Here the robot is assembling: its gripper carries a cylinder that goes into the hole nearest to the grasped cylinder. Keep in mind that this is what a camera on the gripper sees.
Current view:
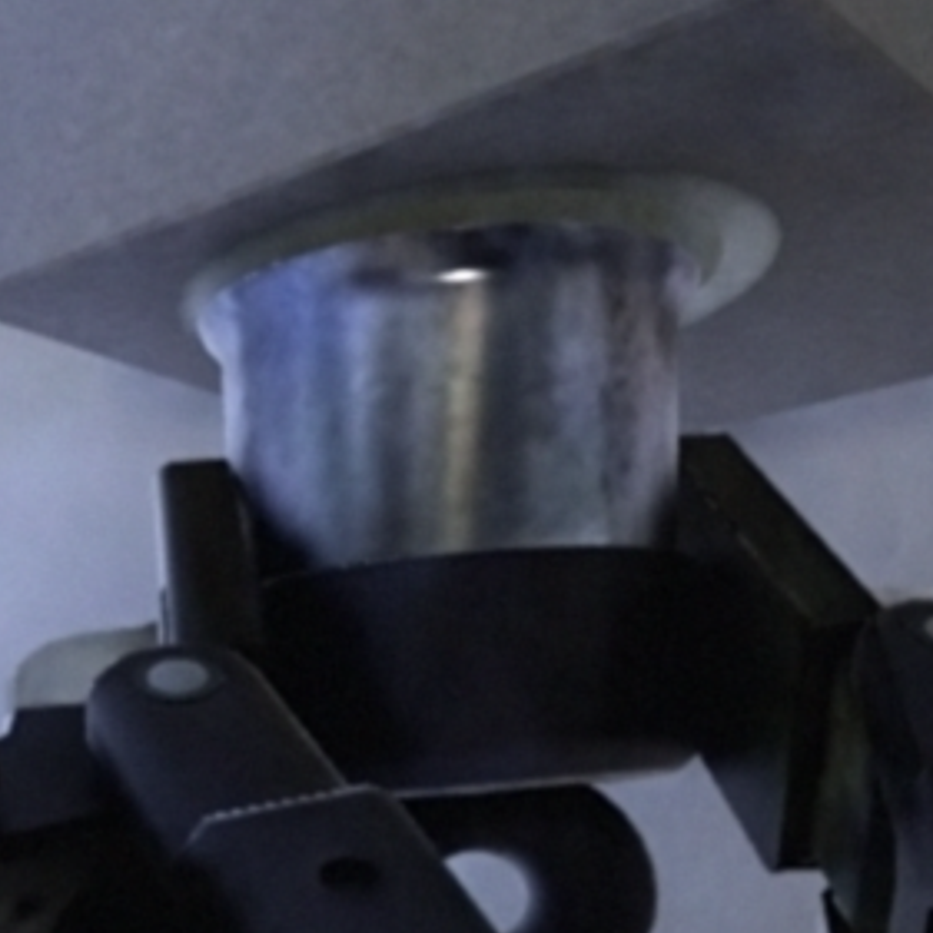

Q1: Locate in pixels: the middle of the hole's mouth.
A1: (470, 289)
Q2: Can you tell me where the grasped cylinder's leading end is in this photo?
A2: (443, 304)
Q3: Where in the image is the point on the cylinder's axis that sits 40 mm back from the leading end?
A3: (470, 769)
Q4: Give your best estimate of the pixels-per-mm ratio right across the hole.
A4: 11.4
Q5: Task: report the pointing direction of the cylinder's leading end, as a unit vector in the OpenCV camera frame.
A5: [-0.03, -0.98, 0.17]
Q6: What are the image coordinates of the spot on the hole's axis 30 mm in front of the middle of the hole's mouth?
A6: (494, 617)
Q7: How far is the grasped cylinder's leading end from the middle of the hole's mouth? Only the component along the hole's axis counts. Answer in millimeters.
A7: 3 mm
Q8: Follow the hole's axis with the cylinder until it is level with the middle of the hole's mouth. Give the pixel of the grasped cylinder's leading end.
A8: (440, 266)
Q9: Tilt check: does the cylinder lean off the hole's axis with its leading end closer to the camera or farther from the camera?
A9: Closer
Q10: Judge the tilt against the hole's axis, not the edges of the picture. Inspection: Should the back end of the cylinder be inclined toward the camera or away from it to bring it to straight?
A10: The back end should be inclined 2.9° toward the camera.
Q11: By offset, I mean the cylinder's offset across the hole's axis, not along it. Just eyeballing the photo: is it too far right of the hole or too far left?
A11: It's too far left.
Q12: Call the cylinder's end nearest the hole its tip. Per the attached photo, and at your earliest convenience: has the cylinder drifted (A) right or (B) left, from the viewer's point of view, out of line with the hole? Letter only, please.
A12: B
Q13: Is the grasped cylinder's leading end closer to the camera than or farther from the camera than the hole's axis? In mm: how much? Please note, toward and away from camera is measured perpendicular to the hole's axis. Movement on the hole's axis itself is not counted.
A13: Closer, 6 mm
